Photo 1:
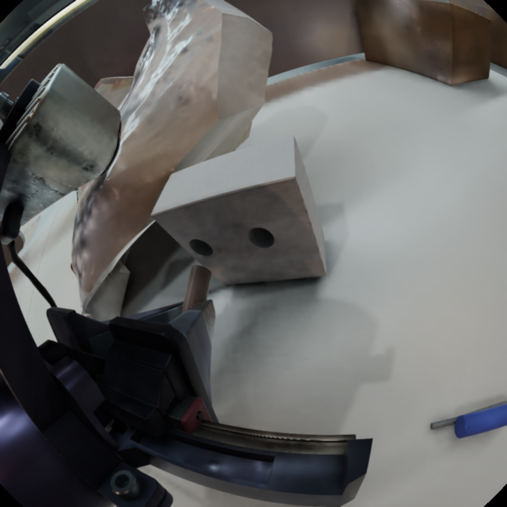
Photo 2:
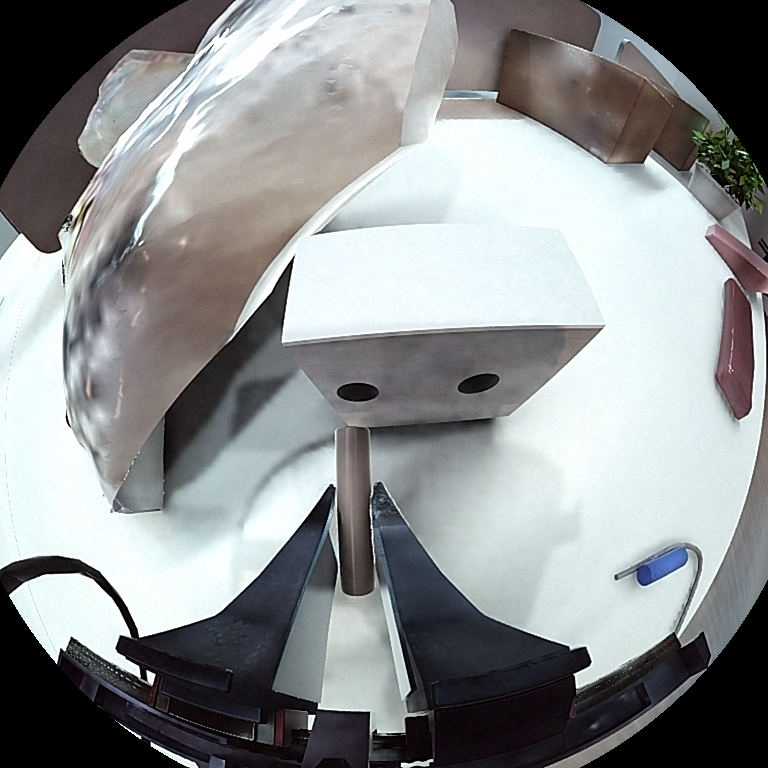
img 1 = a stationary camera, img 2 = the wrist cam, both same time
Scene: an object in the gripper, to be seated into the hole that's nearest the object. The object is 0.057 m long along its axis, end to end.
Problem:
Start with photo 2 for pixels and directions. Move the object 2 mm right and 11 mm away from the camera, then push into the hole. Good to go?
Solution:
Not yet. That move goes the wrong way. Tilt the object's back end 4° toward the camera, pivoting on its leading end. Shift the object 2 mm right and 11 mm toward the camera. Then push it straight in.
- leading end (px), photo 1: (201,270)
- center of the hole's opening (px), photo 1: (201,248)
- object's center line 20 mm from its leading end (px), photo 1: (195,300)
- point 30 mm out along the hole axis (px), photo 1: (189,292)
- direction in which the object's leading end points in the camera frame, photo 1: [0.09, -0.88, 0.47]
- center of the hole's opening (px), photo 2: (357,393)
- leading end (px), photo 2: (352,429)
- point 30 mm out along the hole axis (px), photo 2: (360,486)
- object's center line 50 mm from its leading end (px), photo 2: (357,569)
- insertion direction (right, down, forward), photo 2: [-0.05, -0.93, 0.36]
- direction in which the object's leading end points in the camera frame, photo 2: [-0.04, -0.96, 0.29]
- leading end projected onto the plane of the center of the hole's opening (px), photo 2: (352,403)
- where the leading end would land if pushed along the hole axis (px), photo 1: (204,257)
